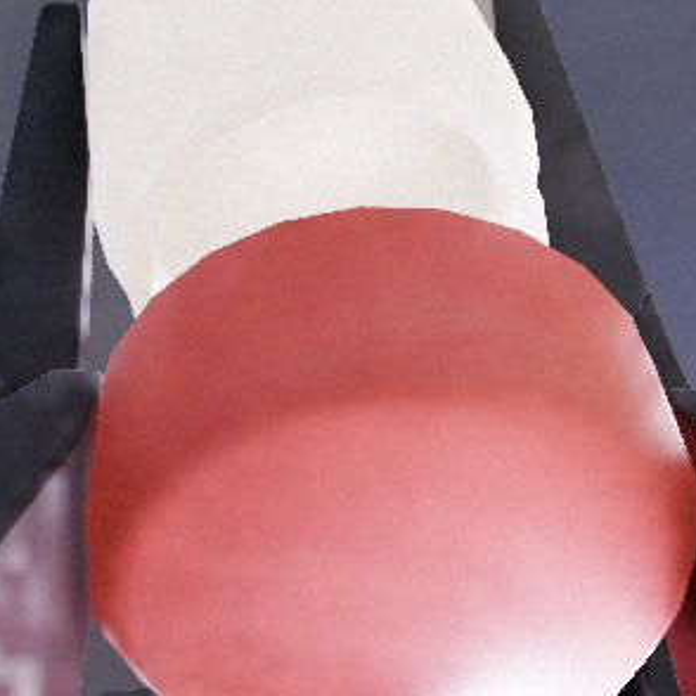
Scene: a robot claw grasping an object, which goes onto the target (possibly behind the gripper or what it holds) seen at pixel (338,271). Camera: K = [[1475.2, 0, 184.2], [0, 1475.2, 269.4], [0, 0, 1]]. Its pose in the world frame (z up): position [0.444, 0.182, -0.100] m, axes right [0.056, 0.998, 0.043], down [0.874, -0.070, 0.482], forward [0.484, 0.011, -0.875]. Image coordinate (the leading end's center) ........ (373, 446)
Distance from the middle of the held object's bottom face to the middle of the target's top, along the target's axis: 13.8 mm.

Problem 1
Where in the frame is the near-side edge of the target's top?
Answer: (286, 79)

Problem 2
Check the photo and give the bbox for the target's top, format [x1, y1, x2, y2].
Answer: [129, 74, 546, 443]

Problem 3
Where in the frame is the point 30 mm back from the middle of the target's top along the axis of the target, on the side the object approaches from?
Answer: (403, 502)

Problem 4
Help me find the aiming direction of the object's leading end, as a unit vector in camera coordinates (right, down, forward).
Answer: [0.03, -0.56, 0.83]

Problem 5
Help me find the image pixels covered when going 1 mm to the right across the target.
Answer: 12.5

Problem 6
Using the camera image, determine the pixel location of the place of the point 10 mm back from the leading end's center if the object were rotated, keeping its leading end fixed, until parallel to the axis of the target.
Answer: (395, 531)

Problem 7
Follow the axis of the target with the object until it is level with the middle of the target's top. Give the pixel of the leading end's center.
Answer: (347, 348)

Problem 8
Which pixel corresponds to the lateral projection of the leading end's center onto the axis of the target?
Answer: (364, 363)

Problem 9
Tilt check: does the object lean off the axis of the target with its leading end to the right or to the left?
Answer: right

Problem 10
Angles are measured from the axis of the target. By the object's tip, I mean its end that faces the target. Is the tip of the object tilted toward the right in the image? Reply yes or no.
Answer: yes

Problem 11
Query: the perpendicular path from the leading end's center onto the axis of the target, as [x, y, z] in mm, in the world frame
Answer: [-7.4, -0.7, 0.0]

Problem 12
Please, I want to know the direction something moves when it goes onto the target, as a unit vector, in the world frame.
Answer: [0.00, 0.00, -1.00]

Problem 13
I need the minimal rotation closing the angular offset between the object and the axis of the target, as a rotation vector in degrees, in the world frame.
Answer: [-5, -5, 0]

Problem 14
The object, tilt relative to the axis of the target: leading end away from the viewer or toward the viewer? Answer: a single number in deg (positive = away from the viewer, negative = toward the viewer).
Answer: -4

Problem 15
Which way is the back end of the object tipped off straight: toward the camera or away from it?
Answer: The back end is tipped away from the camera.

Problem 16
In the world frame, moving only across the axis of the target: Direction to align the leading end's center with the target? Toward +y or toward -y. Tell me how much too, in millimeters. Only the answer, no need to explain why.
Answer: 0.7 mm -y

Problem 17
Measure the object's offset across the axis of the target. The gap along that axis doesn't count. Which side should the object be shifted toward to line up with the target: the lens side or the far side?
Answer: the lens side

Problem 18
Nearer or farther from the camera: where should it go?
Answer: nearer
